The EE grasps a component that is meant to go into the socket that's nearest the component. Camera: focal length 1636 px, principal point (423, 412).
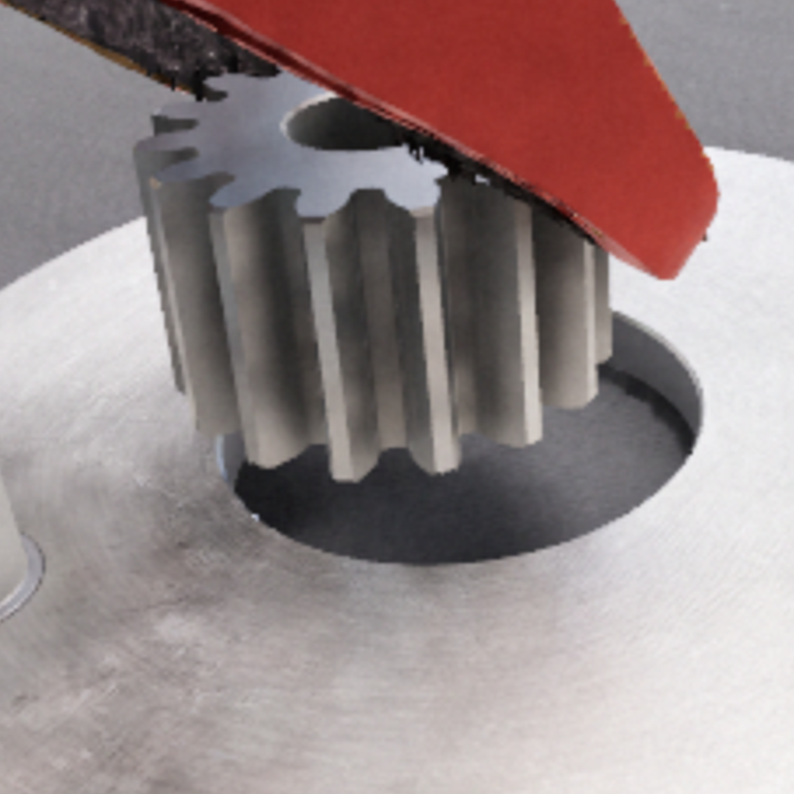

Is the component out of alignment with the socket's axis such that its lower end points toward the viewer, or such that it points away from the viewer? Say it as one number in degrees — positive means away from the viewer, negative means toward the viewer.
-1
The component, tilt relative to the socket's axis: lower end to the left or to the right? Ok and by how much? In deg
2° left
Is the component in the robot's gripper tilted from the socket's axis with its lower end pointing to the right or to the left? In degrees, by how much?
2° left
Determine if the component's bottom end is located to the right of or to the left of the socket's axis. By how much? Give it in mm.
6 mm left
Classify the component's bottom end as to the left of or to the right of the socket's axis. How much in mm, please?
6 mm left
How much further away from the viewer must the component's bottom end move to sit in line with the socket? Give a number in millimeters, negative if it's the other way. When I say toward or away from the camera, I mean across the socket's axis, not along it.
7
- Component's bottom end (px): (393, 360)
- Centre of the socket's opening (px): (458, 411)
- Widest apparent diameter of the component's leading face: 436 px
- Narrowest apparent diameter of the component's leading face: 214 px
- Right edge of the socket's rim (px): (697, 381)
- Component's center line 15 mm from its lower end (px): (379, 221)
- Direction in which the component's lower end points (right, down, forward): [0.08, 0.85, 0.52]
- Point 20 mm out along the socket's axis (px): (438, 243)
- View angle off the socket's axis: 57°
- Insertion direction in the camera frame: [0.11, 0.83, 0.55]
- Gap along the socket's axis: 11 mm
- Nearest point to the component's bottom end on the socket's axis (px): (447, 318)
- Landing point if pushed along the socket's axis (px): (406, 455)
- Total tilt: 2°
